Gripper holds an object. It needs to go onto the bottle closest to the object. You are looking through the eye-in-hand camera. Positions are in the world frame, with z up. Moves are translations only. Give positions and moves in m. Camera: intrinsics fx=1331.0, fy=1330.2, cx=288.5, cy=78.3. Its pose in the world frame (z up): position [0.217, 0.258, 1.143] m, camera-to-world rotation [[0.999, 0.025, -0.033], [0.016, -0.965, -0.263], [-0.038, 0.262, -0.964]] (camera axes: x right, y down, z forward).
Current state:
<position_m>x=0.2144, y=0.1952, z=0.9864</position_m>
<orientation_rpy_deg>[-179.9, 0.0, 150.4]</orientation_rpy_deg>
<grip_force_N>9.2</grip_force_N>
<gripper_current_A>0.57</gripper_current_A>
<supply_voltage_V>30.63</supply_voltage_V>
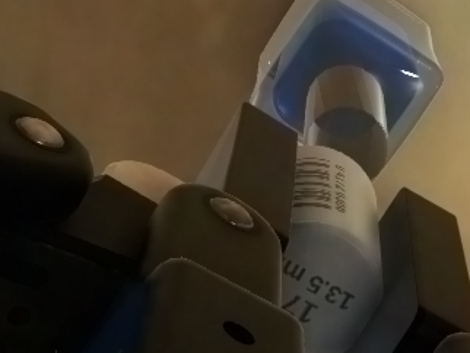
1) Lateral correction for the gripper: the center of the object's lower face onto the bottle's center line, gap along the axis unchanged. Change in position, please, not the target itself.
x=0.0047, y=-0.0022, z=0.0000
